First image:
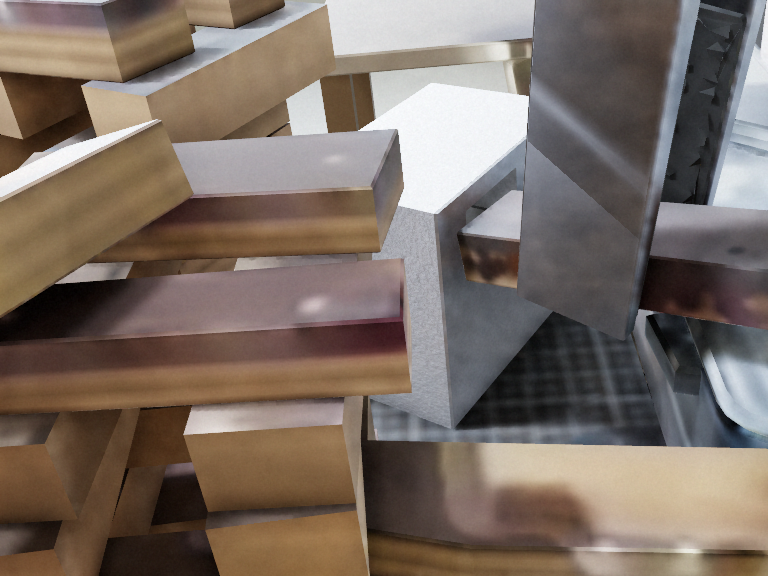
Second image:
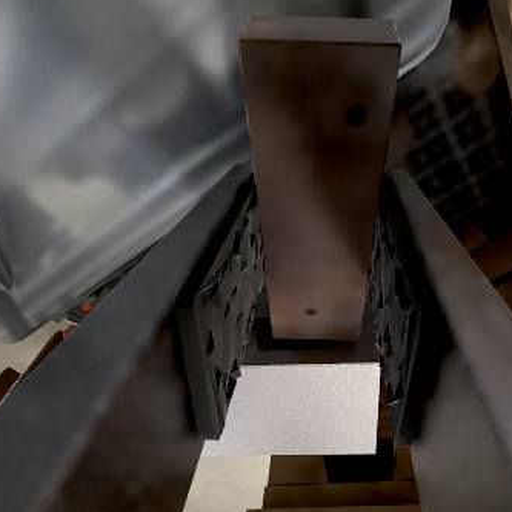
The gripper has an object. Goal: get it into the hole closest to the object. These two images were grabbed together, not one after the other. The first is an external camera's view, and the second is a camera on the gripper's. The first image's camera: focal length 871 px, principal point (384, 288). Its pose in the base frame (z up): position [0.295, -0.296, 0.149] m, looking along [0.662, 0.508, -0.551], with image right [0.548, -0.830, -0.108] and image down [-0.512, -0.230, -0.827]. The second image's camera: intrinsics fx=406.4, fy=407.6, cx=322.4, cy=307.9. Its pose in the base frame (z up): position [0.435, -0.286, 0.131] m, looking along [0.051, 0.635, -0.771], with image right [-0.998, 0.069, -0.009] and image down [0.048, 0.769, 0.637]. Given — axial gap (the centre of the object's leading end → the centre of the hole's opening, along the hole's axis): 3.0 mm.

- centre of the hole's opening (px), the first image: (492, 214)
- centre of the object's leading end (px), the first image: (488, 234)
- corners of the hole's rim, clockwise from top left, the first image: (465, 211), (516, 166), (517, 216), (468, 263)
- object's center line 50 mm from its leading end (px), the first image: (710, 261)
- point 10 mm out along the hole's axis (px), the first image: (532, 222)
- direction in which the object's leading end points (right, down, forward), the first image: [-0.75, -0.14, 0.65]
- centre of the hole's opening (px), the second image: (290, 332)
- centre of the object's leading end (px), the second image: (316, 322)
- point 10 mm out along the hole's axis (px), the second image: (286, 304)
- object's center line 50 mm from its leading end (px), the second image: (319, 141)
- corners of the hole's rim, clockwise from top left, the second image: (250, 318), (333, 315), (333, 349), (242, 351)
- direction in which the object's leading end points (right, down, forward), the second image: [-0.02, 0.66, 0.75]
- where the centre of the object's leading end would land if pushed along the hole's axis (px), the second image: (317, 330)
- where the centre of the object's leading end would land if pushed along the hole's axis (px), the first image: (477, 231)

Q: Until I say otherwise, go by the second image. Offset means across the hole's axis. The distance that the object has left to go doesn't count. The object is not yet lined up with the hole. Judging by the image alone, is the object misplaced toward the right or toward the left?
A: Toward the right

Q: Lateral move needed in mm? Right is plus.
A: -7.5 mm

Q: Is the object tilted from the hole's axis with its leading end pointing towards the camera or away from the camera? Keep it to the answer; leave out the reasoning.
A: away

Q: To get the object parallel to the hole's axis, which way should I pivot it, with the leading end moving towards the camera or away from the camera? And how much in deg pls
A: towards, 10 degrees

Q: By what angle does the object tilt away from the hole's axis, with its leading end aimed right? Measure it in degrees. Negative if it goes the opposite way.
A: -3

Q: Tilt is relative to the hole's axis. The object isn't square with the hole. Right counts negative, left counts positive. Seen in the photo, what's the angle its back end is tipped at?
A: -3°

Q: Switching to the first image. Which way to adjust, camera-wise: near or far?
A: Far.

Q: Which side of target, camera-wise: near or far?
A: Near.
